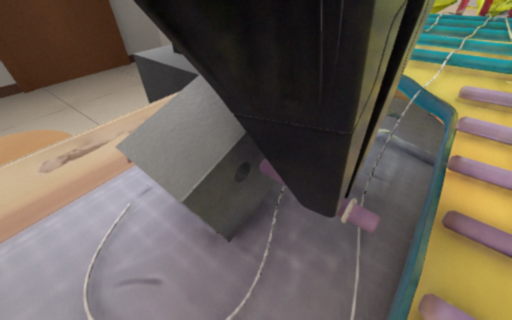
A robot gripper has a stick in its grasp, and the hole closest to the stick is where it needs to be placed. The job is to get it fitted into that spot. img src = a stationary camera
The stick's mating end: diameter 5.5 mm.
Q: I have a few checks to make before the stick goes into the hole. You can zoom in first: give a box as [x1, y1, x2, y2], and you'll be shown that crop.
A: [190, 110, 290, 210]
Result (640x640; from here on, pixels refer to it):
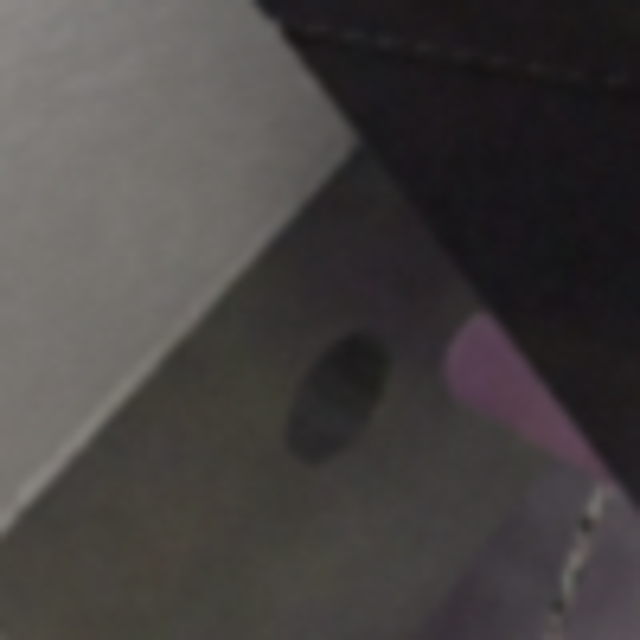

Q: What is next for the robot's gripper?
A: Shift the stick 0.0060 m toward the bottom of the picture and 0.0029 m nearer to the camera. Then push it straight in.
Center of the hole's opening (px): [338, 398]
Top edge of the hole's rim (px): [377, 332]
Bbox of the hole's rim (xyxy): [286, 331, 387, 464]
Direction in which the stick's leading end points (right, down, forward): [-0.77, -0.41, 0.49]
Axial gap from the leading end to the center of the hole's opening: 0.0041 m
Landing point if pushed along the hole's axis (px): [413, 319]
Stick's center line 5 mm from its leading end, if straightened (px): [539, 389]
